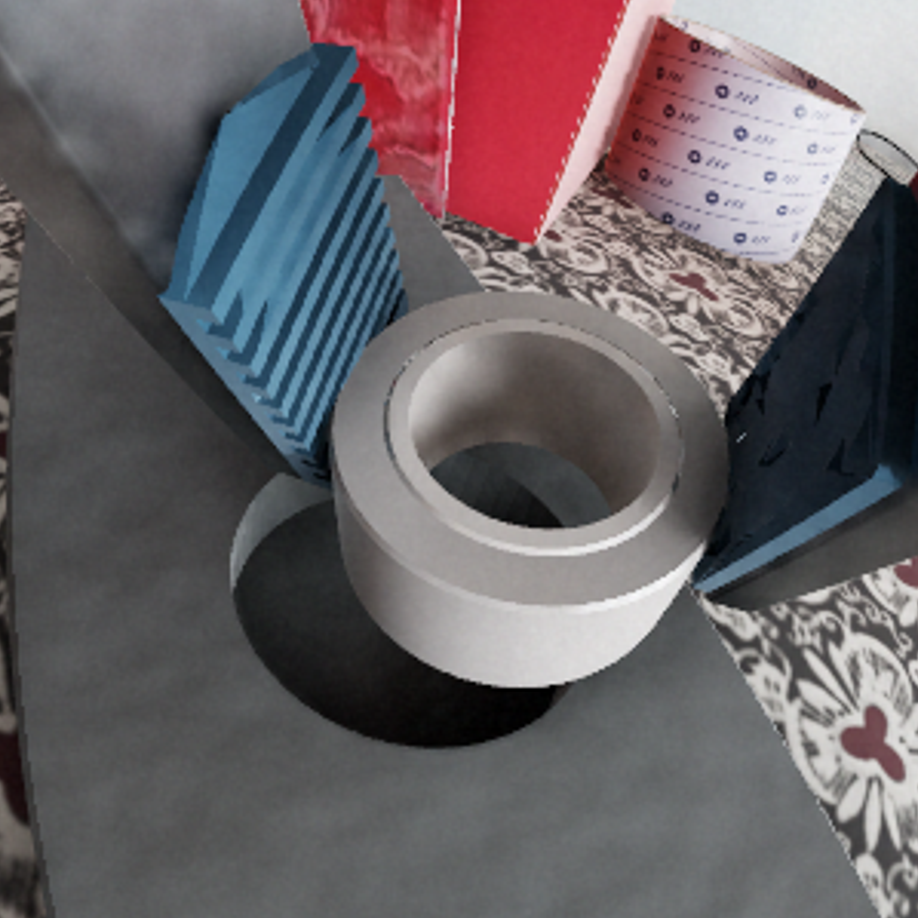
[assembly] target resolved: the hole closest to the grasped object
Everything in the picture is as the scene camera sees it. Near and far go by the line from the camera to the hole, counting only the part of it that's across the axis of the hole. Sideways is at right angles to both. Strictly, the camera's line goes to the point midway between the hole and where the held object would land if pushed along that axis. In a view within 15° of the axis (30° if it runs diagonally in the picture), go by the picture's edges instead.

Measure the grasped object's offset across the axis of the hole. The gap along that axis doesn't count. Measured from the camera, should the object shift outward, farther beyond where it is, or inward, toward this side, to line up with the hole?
Inward
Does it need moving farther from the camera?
No.
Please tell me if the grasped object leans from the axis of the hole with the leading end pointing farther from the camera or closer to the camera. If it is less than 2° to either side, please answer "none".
farther
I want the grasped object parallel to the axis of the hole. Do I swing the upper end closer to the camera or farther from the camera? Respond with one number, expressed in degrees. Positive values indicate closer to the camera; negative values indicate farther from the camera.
-11
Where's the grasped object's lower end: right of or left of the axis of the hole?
right
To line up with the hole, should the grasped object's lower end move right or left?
left
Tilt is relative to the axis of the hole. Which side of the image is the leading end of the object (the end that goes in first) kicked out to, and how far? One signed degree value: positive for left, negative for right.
-7°
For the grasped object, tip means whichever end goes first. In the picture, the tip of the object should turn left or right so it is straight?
left
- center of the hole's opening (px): (419, 572)
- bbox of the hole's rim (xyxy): [230, 439, 594, 747]
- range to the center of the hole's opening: 8.6 cm
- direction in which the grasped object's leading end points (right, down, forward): [-0.03, 0.61, 0.79]
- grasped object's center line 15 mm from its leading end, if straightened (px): (557, 432)
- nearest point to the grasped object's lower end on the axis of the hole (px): (432, 538)
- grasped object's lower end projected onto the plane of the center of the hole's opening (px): (496, 559)
